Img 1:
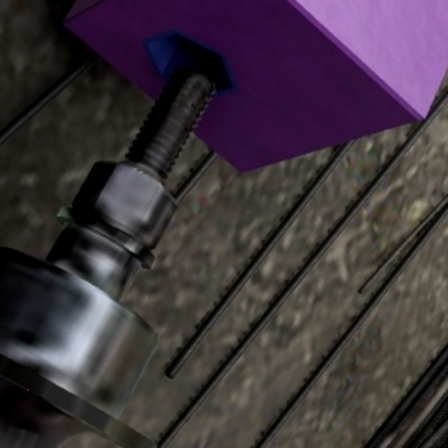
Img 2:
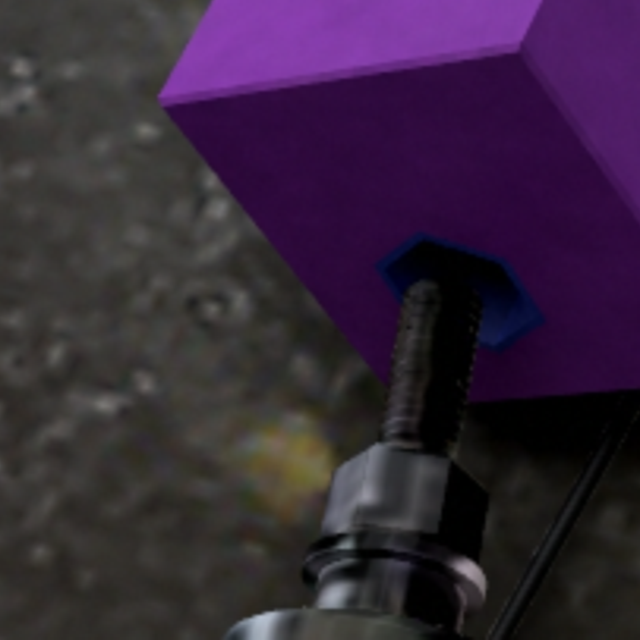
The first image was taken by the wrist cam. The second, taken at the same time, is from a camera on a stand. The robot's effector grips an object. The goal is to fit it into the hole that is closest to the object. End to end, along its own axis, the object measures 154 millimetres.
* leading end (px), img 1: (196, 75)
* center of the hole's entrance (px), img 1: (190, 65)
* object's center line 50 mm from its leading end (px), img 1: (39, 359)
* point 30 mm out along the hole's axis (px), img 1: (106, 218)
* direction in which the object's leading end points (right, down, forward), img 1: [0.48, -0.86, 0.19]
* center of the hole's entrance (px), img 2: (459, 293)
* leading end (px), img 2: (445, 292)
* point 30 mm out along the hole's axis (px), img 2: (340, 544)
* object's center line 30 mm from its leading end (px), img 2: (392, 585)
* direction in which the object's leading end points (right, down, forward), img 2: [0.14, -0.86, 0.50]
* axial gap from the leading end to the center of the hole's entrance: 0.21 cm
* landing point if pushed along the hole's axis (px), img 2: (453, 275)
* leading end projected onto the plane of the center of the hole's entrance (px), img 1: (202, 64)
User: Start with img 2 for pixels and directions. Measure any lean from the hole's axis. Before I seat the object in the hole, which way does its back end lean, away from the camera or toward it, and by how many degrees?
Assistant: Away from the camera, by 5 degrees.
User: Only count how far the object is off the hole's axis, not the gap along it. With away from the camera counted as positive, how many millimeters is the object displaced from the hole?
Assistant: -2.2 mm
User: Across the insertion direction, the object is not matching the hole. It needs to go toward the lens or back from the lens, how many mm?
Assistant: Back from the lens, 2.2 mm.
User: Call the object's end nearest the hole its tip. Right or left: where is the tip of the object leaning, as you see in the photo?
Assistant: left
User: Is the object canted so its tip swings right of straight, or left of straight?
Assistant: Left
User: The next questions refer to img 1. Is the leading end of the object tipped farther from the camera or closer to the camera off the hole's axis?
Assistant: closer
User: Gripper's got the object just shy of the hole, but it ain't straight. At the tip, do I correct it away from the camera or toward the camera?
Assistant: Away
